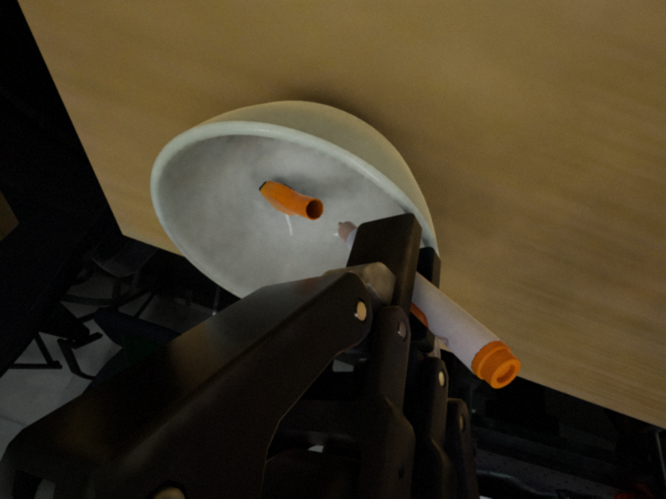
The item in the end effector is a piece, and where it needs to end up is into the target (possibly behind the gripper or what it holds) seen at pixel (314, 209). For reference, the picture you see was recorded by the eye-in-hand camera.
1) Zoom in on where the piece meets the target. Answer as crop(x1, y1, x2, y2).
crop(280, 160, 380, 260)
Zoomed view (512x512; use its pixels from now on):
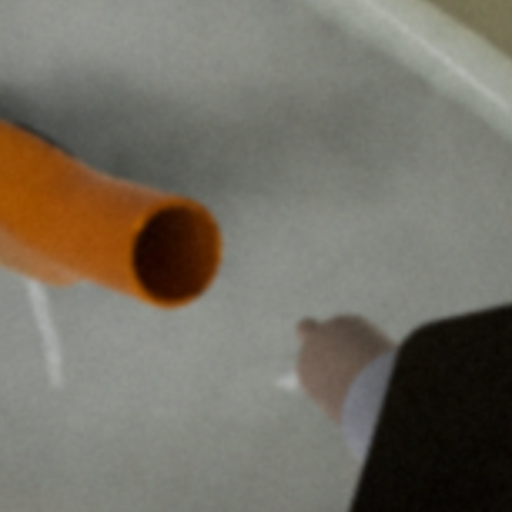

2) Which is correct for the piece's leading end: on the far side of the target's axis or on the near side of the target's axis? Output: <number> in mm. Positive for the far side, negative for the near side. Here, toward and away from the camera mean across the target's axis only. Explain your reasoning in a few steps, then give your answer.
Leading end at (303, 326), target at (175, 253)
Gap along the axis ≈ 20.1 mm
Pushed straight in, it lands at (181, 283)
Its miss has a component of 15.2 px to the far side
Scale that way ≈ 9.25 px/mm
Offset = 15.2 / 9.25 = 1.6 mm
Answer: +1.6

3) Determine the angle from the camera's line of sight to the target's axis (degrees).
32°

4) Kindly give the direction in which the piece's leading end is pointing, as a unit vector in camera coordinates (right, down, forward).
[-0.39, -0.43, 0.81]

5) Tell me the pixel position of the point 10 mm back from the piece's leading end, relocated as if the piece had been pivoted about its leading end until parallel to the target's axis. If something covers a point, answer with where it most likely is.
(374, 350)
